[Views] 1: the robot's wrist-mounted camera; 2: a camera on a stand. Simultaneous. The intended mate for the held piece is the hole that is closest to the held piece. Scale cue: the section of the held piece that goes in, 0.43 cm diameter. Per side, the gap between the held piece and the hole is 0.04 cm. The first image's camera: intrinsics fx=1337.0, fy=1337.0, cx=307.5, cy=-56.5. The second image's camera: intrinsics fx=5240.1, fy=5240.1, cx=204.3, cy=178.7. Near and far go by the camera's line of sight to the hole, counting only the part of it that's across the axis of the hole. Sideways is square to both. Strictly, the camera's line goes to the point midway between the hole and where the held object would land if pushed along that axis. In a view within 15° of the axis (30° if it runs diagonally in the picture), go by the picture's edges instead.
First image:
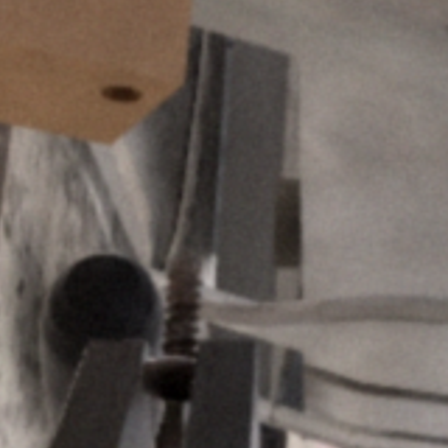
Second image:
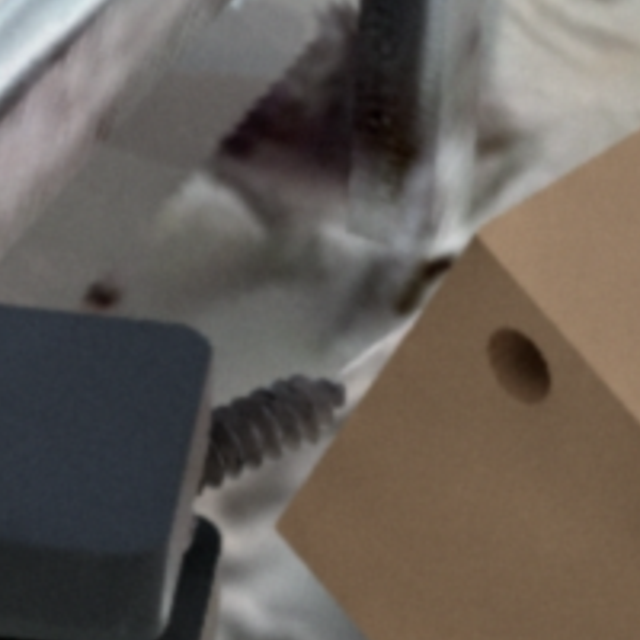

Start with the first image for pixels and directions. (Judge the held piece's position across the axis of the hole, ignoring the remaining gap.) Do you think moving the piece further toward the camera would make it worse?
No
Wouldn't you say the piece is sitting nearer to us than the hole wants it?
No
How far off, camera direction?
1.3 mm too far from the camera.
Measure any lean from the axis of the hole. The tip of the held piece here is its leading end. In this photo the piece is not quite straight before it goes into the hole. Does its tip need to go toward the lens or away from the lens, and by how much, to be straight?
Toward the lens, 8°
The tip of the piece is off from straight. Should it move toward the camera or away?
toward
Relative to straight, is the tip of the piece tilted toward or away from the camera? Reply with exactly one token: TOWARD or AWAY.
AWAY
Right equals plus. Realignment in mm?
-9.9 mm
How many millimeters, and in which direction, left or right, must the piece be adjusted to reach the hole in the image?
9.9 mm, left
